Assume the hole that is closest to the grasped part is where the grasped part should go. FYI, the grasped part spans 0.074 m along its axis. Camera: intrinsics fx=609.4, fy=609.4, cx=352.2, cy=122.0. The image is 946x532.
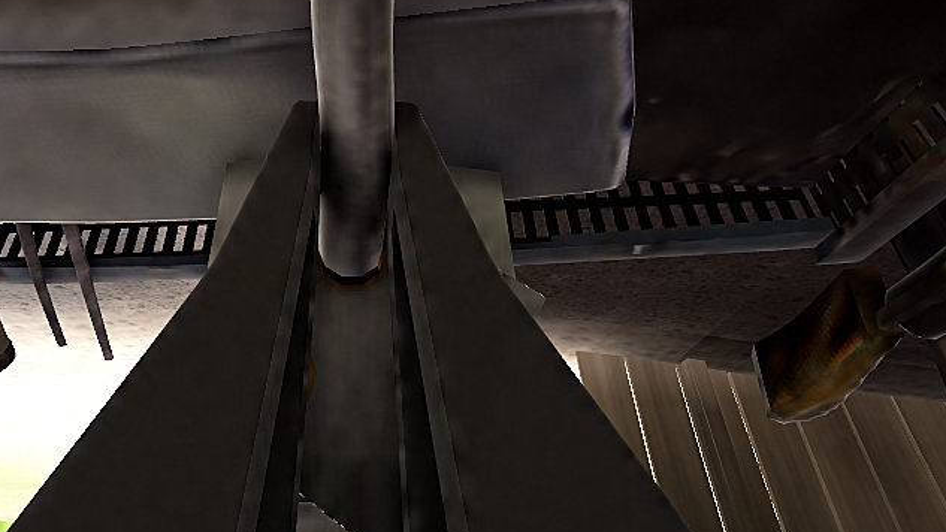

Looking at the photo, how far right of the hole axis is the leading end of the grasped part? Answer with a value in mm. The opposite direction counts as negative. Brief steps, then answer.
Leading end at [350, 251], hole at [350, 254]
Gap along the axis ≈ 4.7 mm
Pushed straight in, it lands at [349, 257]
Its miss has a component of 0.7 px left
Scale that way ≈ 5.17 px/mm
Offset = 0.7 / 5.17 = 0.1 mm
Final answer: -0.1

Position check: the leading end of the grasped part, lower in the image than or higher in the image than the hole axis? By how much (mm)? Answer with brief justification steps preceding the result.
Leading end at [350, 251], hole at [350, 254]
Gap along the axis ≈ 4.7 mm
Pushed straight in, it lands at [349, 257]
Its miss has a component of 2.8 px down in the image
Scale that way ≈ 5.11 px/mm
Offset = 2.8 / 5.11 = 0.5 mm
Final answer: Lower, 0.5 mm

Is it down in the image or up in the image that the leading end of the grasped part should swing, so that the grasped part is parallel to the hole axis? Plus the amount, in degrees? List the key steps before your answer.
Leading end at [350, 251]
50 mm back along its center line: [356, 70]
If it were straight, that would be at [358, 132]
The difference has a component of 65.4 px up in the image
At about 7.44 px/mm, that's 65.4 / 7.44 = 8.8 mm
Its tail end leans asin(8.8 / 50) = 10° that way, so its leading end points down in the image
Final answer: Up, 10°
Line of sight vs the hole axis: 15°
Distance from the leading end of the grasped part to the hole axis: 0.6 mm
